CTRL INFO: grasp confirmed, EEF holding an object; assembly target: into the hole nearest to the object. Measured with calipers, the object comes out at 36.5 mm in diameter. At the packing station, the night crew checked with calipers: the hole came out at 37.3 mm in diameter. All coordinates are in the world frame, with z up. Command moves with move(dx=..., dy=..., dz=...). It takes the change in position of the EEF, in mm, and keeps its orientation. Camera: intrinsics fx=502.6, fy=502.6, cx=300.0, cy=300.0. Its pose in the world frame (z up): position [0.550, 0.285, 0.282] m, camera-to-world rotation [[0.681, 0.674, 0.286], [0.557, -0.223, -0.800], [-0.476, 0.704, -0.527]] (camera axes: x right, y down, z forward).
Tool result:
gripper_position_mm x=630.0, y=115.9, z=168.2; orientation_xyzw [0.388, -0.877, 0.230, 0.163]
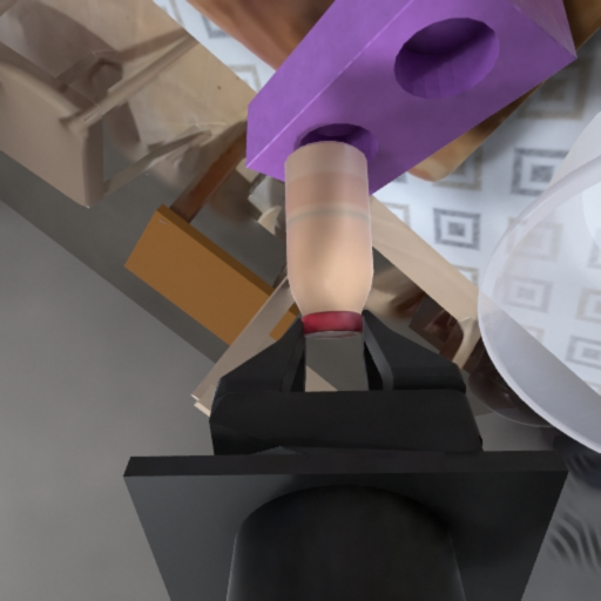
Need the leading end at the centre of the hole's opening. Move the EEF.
move(dx=2.3, dy=-1.2, dz=-11.3)
